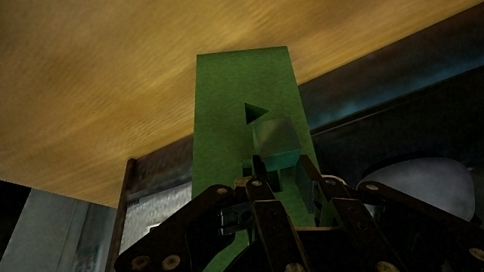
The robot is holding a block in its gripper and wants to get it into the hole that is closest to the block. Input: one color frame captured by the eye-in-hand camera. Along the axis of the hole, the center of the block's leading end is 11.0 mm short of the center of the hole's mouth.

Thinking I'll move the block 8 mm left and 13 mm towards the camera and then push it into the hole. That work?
Not yet. Roll the block 8° clockwise, as seen from its rear end. Then make that move, and slide it straight in.
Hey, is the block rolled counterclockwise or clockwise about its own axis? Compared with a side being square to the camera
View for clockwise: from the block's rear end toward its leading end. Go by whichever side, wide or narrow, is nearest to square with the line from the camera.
Counterclockwise
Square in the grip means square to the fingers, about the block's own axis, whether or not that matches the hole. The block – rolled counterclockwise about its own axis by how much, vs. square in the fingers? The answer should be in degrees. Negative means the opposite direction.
11
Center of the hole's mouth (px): (261, 175)
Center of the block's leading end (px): (274, 153)
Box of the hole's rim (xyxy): [241, 156, 283, 195]
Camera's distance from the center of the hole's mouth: 18.3 cm
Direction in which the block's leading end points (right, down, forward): [0.05, 0.51, 0.86]
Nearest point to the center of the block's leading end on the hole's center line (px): (261, 169)
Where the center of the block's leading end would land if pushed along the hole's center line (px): (273, 160)
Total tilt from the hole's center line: 1°
